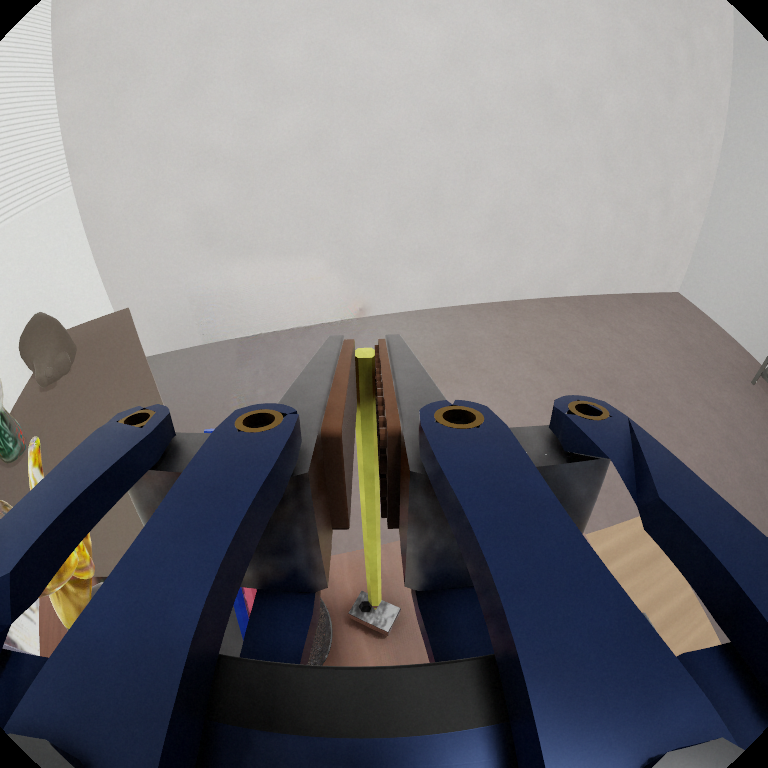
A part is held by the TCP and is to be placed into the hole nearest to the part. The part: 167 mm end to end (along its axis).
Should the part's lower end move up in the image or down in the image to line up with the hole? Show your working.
Leading end at (375, 608), hole at (365, 606)
Gap along the axis ≈ 4.6 mm
Pushed straight in, it lands at (375, 610)
Its miss has a component of 3.2 px down in the image
Scale that way ≈ 1.49 px/mm
Offset = 3.2 / 1.49 = 2.1 mm
So: up
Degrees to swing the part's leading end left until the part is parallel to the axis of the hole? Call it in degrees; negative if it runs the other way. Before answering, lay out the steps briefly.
Leading end at (375, 608)
50 mm back along its center line: (373, 570)
If it were straight, that would be at (373, 589)
The difference has a component of 0.0 px left
At about 2.06 px/mm, that's 0.0 / 2.06 = 0.0 mm
Its tail end leans asin(0.0 / 50) = 0° that way
So: 0
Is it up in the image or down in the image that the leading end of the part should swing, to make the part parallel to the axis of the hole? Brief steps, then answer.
Leading end at (375, 608)
50 mm back along its center line: (373, 570)
If it were straight, that would be at (373, 589)
The difference has a component of 19.7 px up in the image
At about 1.88 px/mm, that's 19.7 / 1.88 = 10.5 mm
Its tail end leans asin(10.5 / 50) = 12° that way, so its leading end points down in the image
So: up
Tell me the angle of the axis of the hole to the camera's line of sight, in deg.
12
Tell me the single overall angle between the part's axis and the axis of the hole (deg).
12
